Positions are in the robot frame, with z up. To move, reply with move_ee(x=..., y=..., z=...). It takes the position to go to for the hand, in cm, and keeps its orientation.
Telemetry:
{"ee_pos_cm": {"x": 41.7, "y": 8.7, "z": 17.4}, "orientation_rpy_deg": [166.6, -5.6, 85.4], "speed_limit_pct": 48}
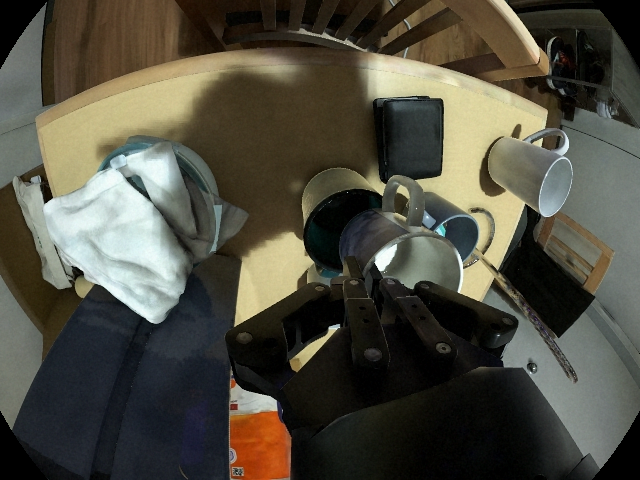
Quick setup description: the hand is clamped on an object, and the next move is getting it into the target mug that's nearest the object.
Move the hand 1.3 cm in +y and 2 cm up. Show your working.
Now at {"x": 41.7, "y": 8.7, "z": 17.4}
Move by {"x": 0.0, "y": 1.3, "z": 2.0}
x: 41.7 + 0.0 = 41.7
y: 8.7 + 1.3 = 10.0
z: 17.4 + 2.0 = 19.4
So: move_ee(x=41.7, y=10.0, z=19.4)

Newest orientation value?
[166.6, -5.6, 85.4]
